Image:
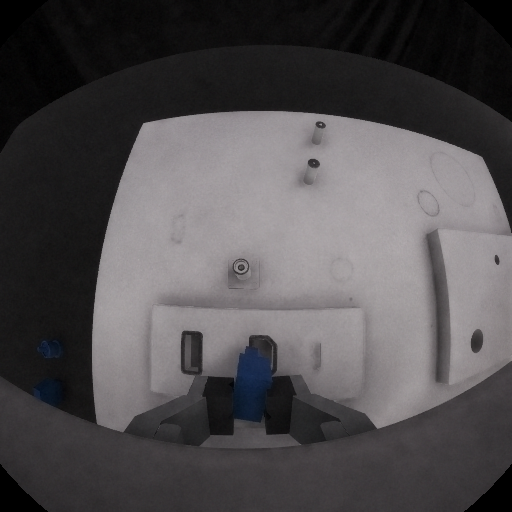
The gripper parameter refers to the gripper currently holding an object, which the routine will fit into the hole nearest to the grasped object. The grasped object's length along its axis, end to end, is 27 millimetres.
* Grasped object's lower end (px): [251, 363]
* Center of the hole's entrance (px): [262, 357]
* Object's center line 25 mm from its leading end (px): [247, 397]
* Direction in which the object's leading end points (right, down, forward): [0.04, -0.07, 1.00]
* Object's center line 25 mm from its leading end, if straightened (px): [248, 376]
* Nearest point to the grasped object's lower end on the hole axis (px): [263, 361]
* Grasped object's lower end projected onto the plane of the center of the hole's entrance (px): [252, 359]
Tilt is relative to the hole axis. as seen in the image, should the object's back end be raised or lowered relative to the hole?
it should be raised.
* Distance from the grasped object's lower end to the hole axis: 5.4 mm
